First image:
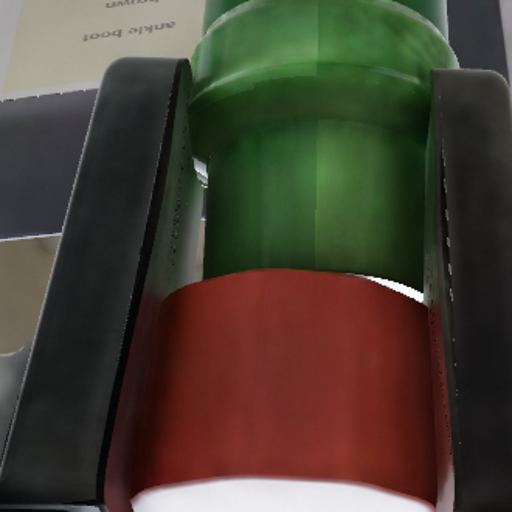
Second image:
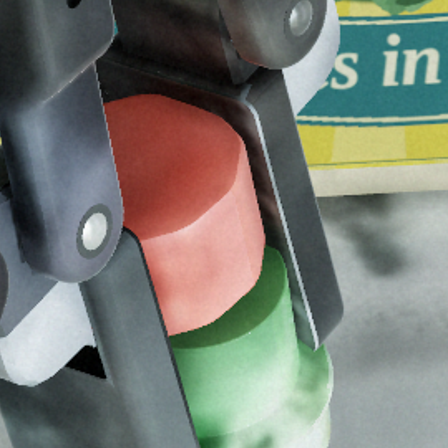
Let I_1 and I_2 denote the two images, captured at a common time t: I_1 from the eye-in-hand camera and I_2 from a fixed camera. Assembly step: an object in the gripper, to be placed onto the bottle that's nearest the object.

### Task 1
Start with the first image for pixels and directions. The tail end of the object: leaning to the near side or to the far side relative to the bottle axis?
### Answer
near side

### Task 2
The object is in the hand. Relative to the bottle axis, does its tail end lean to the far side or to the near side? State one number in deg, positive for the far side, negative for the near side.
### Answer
-5

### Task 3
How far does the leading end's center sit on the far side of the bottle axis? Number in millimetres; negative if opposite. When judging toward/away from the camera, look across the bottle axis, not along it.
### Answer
-3.0

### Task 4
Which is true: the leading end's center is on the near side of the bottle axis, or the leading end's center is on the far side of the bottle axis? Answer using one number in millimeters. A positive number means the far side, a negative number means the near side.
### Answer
-3.0

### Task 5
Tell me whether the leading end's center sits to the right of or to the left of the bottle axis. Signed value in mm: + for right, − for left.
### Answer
-2.0
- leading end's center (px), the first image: (295,331)
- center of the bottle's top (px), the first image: (319,314)
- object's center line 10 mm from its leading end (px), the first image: (288,459)
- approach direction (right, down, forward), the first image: [0.00, -0.82, 0.57]
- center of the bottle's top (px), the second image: (190,280)
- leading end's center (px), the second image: (155,265)
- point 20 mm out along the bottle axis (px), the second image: (177,147)
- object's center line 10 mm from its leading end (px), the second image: (140,196)
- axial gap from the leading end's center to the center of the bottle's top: 2.4 mm
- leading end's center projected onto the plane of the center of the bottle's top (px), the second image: (157,281)
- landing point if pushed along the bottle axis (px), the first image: (296,301)
